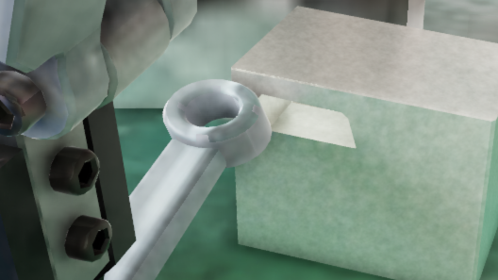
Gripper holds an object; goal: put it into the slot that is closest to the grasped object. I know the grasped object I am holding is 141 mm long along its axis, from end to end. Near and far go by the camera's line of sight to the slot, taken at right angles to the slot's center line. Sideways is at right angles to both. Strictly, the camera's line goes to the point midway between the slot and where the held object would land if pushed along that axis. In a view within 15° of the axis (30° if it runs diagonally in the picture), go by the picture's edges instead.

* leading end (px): (236, 90)
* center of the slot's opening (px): (307, 121)
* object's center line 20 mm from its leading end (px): (189, 157)
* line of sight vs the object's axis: 49.2°
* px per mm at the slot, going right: 4.9
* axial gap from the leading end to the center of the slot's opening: 2.1 mm
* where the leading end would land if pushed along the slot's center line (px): (241, 86)
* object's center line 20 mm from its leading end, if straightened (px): (187, 139)
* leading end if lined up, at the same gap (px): (303, 126)
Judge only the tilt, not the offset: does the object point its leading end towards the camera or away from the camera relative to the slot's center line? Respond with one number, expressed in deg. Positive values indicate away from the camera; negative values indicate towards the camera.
-10.4
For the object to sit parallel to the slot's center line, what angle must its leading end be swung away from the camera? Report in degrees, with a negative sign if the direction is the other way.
10.4
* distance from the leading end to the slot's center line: 15.3 mm
